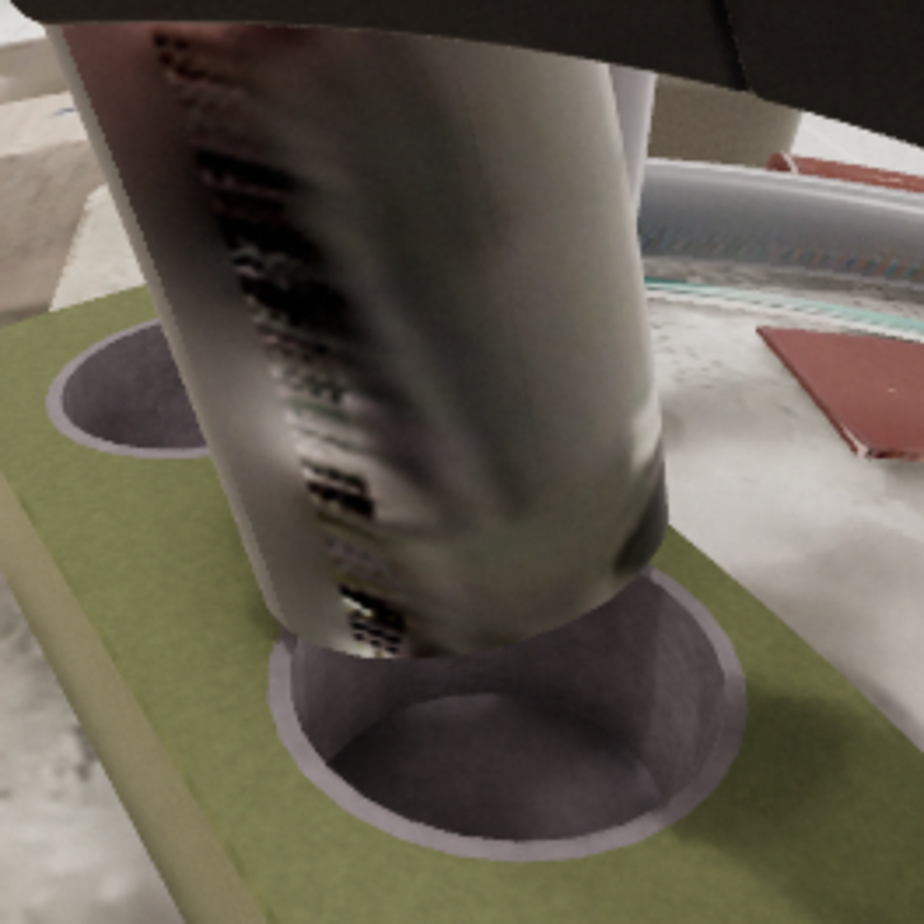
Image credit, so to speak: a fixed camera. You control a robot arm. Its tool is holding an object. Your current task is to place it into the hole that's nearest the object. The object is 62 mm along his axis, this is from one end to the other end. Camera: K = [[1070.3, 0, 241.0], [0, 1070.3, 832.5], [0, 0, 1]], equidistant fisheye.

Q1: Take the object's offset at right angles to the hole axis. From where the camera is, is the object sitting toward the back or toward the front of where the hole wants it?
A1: back
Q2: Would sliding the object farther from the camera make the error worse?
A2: Yes
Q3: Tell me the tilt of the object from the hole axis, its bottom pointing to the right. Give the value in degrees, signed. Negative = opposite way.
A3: 13
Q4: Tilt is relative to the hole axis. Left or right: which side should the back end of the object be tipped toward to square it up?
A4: Right
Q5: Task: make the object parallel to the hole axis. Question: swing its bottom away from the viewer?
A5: yes
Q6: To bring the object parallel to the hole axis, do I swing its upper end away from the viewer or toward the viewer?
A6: toward
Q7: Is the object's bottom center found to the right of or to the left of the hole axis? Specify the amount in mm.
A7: 5.1 mm left
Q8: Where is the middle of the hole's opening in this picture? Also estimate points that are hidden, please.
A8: (512, 666)
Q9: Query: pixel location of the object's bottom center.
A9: (461, 526)
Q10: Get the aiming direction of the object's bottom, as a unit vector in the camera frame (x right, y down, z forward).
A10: [0.30, 0.65, 0.69]
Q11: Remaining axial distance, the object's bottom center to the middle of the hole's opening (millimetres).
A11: 7.7 mm
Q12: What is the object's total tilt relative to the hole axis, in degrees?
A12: 13
